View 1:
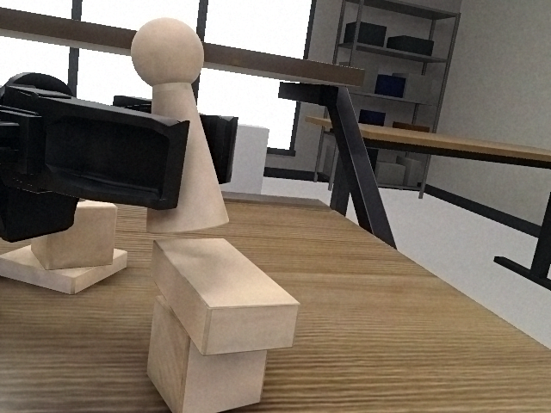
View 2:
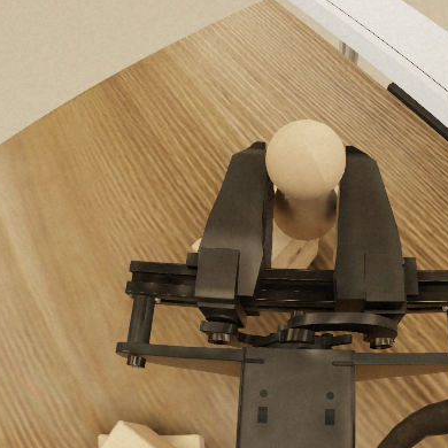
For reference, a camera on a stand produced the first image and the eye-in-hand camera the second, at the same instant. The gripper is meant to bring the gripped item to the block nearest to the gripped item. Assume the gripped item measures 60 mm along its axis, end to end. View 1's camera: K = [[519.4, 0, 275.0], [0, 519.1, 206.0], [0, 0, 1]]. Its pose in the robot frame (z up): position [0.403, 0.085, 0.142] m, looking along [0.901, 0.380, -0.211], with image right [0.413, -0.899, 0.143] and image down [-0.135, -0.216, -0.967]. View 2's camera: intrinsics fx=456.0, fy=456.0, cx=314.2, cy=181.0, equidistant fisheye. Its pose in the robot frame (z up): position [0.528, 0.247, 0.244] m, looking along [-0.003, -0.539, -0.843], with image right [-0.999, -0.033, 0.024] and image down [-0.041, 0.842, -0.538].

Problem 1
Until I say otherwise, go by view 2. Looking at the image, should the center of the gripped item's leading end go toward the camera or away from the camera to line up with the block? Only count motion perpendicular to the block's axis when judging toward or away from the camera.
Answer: away
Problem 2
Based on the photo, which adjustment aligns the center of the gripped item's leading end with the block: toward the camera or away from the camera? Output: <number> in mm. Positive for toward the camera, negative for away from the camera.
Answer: -5.7
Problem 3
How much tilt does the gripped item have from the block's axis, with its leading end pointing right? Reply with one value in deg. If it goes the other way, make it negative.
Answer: 1
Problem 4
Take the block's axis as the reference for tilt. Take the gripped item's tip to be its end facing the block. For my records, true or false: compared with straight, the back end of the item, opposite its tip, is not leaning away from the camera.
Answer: True
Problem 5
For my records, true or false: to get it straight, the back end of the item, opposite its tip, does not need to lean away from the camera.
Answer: False
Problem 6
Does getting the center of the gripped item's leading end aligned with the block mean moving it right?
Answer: no
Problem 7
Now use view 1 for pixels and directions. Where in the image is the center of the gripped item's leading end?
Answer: (188, 227)
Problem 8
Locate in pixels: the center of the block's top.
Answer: (218, 267)
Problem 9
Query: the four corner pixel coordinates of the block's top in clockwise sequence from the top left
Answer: (152, 238), (224, 238), (302, 302), (209, 309)
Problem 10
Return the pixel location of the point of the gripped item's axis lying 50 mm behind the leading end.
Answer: (168, 55)
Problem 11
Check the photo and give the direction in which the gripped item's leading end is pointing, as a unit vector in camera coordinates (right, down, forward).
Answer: [0.10, 0.99, 0.11]
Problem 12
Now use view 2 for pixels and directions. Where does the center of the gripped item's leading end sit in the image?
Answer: (305, 207)
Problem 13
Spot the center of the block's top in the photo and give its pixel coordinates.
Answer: (269, 216)
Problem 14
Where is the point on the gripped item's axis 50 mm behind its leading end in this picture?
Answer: (305, 159)
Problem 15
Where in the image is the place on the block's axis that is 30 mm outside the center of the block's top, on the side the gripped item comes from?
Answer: (263, 174)
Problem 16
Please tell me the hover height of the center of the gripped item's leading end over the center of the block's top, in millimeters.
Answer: 15.2 mm
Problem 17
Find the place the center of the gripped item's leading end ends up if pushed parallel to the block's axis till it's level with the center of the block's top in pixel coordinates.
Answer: (305, 226)
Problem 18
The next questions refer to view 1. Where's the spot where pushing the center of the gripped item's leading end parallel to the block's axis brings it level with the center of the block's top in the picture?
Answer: (182, 275)
